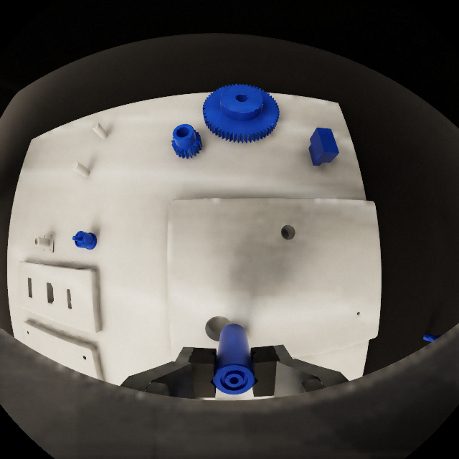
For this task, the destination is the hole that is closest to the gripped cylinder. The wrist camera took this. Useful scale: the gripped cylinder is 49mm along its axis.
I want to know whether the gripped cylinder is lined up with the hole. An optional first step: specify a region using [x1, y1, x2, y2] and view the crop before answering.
[190, 300, 290, 400]
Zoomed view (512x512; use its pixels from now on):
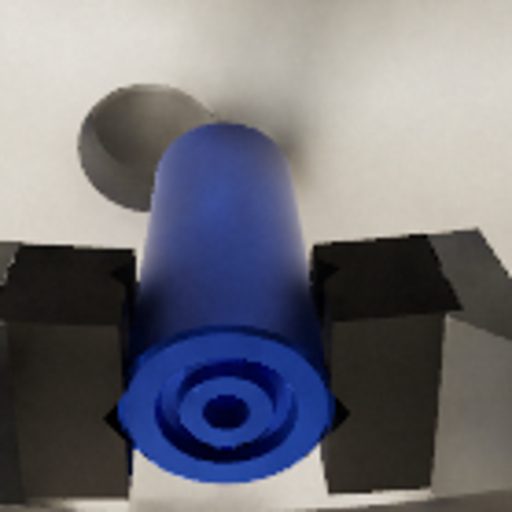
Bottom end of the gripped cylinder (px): (223, 182)
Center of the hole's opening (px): (149, 149)
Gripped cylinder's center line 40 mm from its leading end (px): (225, 352)
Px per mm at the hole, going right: 8.5
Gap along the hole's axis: 0.3 mm
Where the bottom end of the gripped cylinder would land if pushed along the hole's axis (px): (223, 181)
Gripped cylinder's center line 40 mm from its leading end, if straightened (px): (231, 346)
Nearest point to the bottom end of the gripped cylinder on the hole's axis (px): (149, 150)
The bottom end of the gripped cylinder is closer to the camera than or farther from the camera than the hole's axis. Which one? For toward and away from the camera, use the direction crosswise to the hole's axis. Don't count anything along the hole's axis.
Farther
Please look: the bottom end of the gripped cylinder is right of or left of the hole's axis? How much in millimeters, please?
Right, 9.0 mm
